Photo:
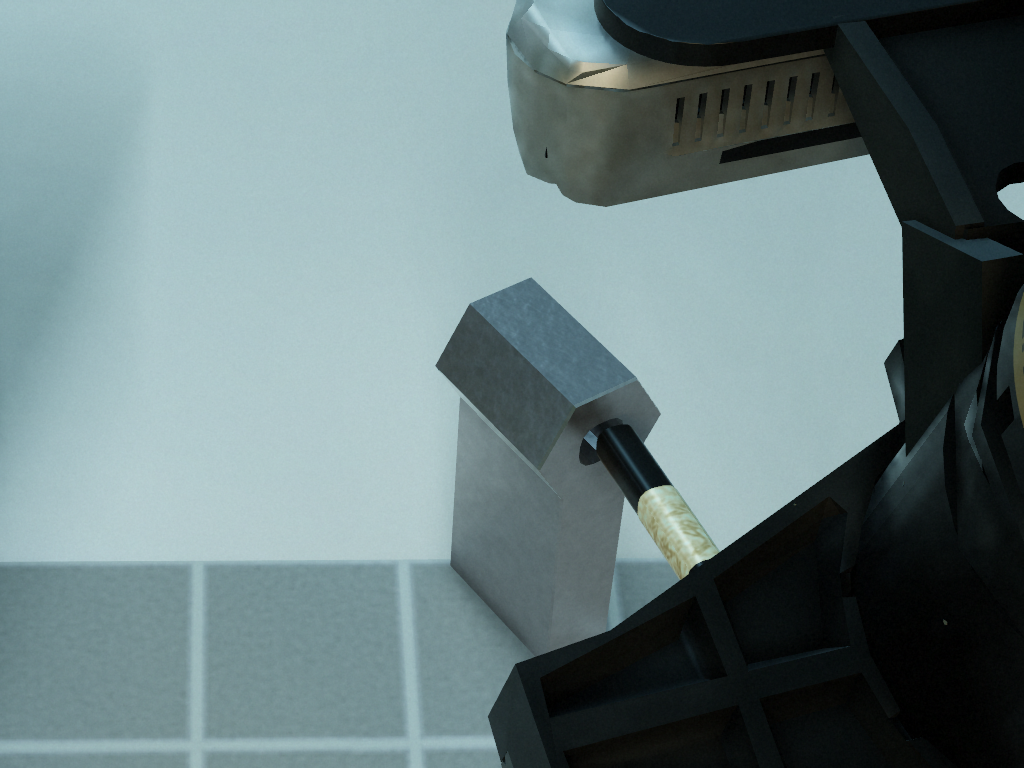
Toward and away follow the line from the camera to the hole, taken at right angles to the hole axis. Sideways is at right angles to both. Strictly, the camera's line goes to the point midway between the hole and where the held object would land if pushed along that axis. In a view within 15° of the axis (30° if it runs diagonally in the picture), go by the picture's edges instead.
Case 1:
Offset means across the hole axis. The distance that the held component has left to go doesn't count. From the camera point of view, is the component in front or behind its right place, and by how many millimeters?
In front, 2 mm
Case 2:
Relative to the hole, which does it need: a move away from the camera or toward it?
away
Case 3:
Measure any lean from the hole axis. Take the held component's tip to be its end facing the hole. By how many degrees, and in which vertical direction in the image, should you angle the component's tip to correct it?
8° down
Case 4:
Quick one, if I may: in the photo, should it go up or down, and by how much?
Down, 2 mm
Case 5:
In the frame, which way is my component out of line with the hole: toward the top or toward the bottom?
top
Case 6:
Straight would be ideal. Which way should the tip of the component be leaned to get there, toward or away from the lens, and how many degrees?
Toward the lens, 14°
